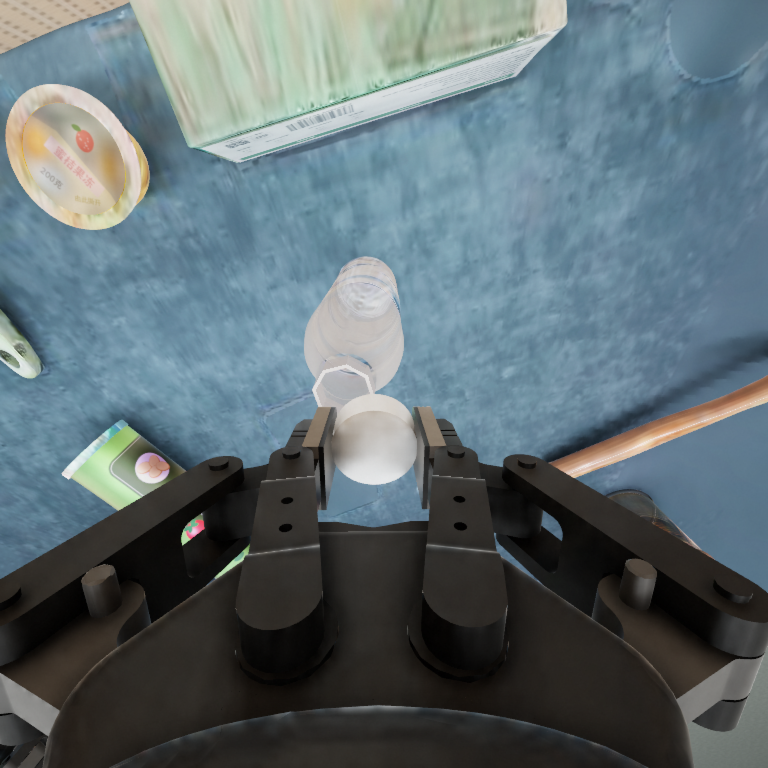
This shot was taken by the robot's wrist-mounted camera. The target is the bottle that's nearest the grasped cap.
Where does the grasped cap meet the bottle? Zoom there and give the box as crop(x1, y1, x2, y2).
crop(260, 290, 480, 510)
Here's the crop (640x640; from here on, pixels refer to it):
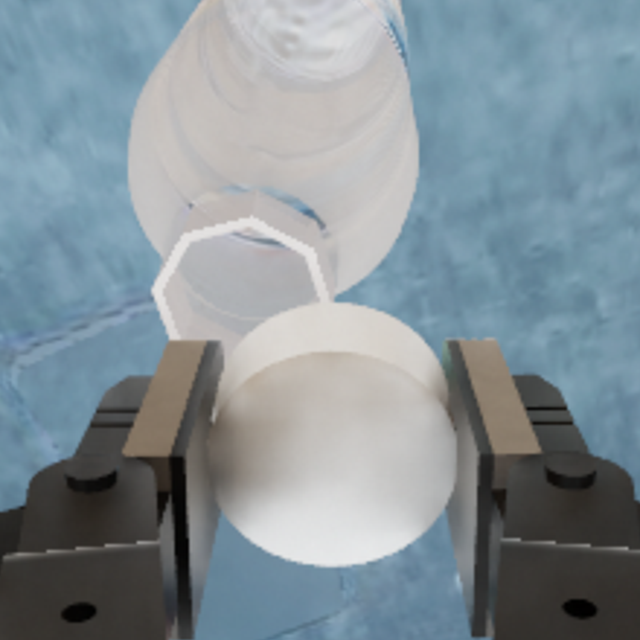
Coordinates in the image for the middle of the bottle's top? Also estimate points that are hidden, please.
x=242, y=300
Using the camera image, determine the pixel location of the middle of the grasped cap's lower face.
x=333, y=408
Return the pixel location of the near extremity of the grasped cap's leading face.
x=348, y=303
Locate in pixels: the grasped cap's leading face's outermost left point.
x=216, y=394
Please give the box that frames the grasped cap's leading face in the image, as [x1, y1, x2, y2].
[216, 303, 449, 504]
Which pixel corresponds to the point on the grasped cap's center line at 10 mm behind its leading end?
x=332, y=449
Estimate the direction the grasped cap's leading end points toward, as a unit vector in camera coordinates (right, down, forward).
[-0.02, -0.40, 0.91]
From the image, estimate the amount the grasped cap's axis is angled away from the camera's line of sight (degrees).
30°
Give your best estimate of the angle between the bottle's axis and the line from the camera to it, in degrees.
26°
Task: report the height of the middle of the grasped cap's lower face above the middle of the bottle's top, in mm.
14 mm
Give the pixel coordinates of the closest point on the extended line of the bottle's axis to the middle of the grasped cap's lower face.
x=232, y=347
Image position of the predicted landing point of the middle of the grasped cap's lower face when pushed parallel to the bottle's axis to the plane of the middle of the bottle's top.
x=335, y=357
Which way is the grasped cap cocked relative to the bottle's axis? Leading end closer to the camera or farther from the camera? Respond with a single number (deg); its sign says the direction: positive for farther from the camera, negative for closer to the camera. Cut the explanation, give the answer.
0
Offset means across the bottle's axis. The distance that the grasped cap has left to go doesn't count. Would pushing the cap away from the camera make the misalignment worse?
Yes
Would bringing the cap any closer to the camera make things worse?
No
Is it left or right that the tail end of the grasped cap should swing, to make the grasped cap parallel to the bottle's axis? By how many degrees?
Left, 1°
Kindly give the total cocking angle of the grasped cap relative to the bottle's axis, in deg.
1°
